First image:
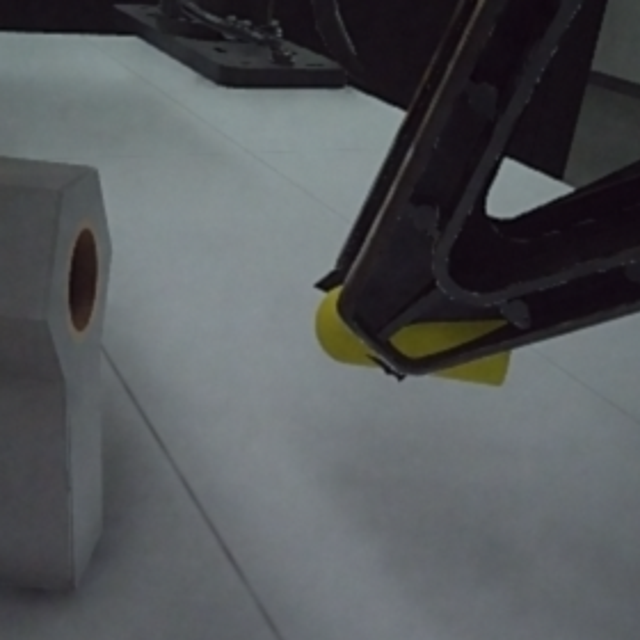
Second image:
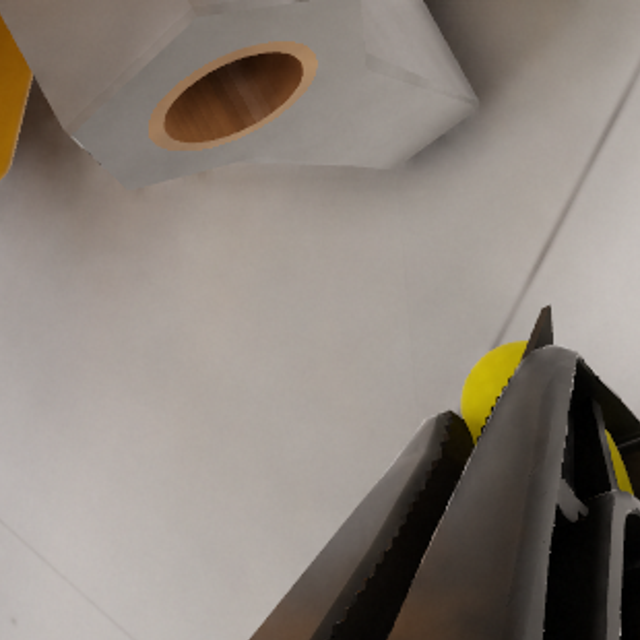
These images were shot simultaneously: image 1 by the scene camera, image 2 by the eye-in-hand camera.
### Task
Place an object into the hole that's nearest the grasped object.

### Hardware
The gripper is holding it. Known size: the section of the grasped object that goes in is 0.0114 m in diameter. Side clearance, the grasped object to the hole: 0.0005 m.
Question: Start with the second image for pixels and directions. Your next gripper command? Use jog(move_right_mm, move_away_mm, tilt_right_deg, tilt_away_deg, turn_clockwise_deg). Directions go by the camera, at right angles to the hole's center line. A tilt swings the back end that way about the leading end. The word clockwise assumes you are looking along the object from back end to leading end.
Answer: jog(-9.2, -1.1, 6, 1, 0)
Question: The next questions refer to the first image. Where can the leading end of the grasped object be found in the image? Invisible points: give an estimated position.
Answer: [314, 321]
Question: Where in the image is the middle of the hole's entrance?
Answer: [83, 280]
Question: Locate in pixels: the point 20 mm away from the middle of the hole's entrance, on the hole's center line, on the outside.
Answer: [251, 298]
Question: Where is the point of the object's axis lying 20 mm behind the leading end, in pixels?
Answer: [469, 334]
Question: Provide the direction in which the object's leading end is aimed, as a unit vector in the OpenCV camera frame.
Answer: [-0.99, -0.09, 0.08]
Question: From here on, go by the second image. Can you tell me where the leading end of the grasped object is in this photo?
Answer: [500, 345]
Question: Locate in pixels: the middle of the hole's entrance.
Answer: [235, 99]
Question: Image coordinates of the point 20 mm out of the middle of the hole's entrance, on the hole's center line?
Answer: [354, 315]
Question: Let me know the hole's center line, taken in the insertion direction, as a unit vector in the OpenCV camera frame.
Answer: [-0.48, -0.88, 0.01]
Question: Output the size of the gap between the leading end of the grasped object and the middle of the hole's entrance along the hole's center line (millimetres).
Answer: 27.8 mm
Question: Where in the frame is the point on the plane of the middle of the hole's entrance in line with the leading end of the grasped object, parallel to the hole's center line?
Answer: [336, 50]
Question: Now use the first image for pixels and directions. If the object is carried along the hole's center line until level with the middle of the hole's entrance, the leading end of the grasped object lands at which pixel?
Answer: [101, 297]
